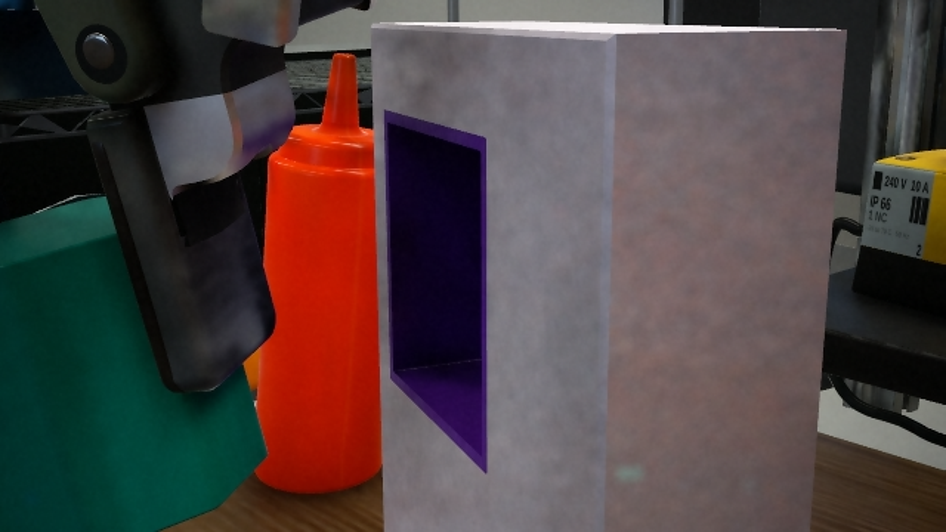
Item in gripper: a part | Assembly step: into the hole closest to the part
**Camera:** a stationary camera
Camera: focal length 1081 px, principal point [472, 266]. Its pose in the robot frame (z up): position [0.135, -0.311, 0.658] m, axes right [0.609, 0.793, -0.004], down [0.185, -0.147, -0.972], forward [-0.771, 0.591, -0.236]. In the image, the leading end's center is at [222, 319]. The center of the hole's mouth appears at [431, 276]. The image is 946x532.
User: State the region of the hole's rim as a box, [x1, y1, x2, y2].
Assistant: [387, 122, 482, 457]

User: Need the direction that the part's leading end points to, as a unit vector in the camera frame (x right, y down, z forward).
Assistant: [0.87, -0.30, 0.40]

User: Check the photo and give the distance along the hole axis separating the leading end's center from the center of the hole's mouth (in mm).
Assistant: 32.3

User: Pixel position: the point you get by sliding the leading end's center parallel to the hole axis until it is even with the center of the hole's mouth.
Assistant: [425, 297]

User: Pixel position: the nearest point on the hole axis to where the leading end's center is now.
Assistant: [223, 298]

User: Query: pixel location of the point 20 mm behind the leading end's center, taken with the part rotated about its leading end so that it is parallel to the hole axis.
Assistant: [80, 335]

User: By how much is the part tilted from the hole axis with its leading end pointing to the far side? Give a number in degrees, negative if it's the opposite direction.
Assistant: 2

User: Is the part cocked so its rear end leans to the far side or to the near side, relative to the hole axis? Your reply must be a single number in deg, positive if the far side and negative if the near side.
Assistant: -2

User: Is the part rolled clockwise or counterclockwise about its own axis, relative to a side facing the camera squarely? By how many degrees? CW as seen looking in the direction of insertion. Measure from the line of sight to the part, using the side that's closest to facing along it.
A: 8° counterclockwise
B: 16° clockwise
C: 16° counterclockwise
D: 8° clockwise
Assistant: B

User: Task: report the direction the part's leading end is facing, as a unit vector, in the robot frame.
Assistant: [0.17, 0.97, 0.19]

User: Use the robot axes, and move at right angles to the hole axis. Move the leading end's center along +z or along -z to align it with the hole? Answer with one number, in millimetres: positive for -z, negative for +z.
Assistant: -4.1

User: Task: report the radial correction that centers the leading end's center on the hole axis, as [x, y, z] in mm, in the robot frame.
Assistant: [2.7, -0.7, 4.1]

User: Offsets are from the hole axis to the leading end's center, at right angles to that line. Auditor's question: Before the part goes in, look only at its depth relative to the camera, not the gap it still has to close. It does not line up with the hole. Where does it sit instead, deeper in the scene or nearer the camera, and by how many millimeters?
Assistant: Deeper in the scene, 3.8 mm

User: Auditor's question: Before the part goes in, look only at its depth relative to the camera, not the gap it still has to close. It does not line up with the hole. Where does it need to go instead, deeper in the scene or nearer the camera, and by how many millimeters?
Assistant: Nearer the camera, 3.8 mm

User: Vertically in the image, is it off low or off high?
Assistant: Low

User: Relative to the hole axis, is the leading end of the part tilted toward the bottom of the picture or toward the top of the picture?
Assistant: Up

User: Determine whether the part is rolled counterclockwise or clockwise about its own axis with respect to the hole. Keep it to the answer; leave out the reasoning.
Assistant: Counterclockwise

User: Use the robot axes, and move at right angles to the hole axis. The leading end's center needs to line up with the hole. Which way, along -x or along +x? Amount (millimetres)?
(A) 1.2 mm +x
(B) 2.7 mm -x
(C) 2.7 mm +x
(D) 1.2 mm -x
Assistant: C
